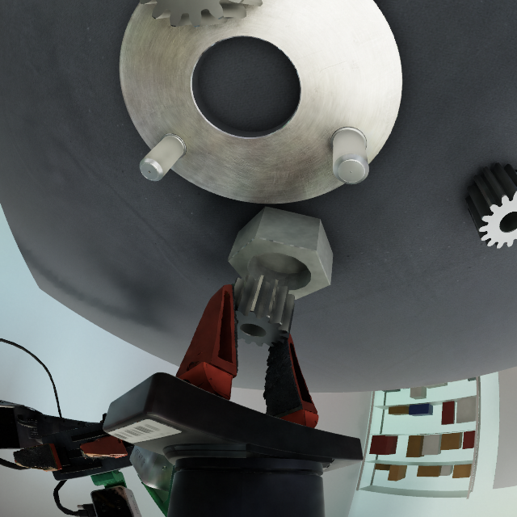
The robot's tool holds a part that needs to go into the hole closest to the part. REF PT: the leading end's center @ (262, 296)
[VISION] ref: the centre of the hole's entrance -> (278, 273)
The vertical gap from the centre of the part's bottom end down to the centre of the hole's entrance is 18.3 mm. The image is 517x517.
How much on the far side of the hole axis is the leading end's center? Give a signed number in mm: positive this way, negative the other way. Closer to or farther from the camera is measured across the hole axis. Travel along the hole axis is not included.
2.6
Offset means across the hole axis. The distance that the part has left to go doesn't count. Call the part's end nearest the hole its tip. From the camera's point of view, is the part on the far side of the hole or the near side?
The far side
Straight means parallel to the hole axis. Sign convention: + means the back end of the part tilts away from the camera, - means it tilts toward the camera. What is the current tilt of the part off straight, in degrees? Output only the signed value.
-7
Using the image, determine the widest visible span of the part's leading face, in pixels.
66
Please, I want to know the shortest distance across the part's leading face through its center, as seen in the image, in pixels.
38
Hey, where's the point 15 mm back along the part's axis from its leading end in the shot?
(257, 315)
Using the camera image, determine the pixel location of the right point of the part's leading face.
(294, 304)
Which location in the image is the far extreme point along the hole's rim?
(274, 288)
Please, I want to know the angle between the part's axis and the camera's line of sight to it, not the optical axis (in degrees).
55
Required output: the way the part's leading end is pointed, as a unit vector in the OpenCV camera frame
[0.23, -0.70, 0.67]
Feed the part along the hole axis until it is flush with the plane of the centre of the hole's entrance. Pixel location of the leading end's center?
(268, 273)
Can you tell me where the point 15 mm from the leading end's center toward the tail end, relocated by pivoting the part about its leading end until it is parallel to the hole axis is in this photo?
(256, 317)
